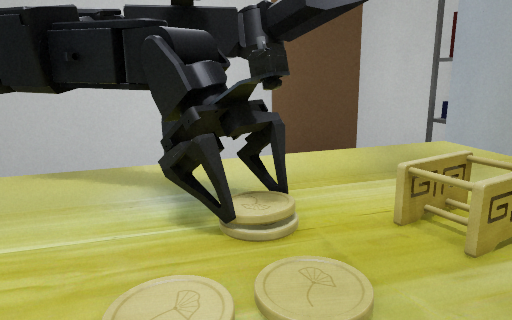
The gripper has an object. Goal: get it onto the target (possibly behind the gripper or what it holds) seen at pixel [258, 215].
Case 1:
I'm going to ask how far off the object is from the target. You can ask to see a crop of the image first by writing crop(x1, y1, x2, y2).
crop(170, 100, 330, 260)
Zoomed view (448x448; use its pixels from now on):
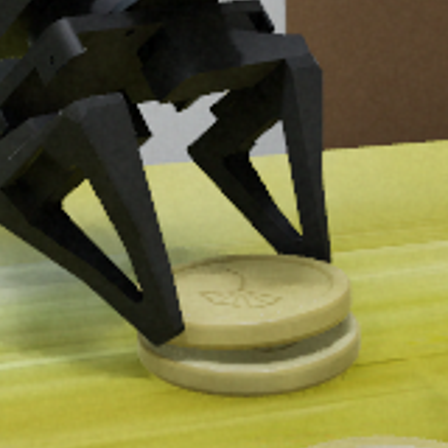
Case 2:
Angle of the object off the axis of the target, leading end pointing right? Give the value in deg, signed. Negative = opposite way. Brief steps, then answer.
Leading end at (241, 309)
10 mm back along its center line: (240, 282)
If it were straight, that would be at (241, 282)
The difference has a component of 1.1 px left
At about 2.86 px/mm, that's 1.1 / 2.86 = 0.4 mm
Its back end leans asin(0.4 / 10) = 2° that way, so its leading end points right
Final answer: 2
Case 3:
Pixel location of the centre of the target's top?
(248, 323)
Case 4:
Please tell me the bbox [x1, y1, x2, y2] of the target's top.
[137, 284, 359, 371]
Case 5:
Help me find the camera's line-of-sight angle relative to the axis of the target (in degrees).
67°
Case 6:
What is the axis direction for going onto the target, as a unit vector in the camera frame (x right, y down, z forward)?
[0.02, 0.97, 0.24]
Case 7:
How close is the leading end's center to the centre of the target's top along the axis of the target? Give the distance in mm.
3.1 mm
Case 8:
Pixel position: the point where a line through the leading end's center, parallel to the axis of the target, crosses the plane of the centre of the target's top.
(242, 318)
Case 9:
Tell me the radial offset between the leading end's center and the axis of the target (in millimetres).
5.7 mm
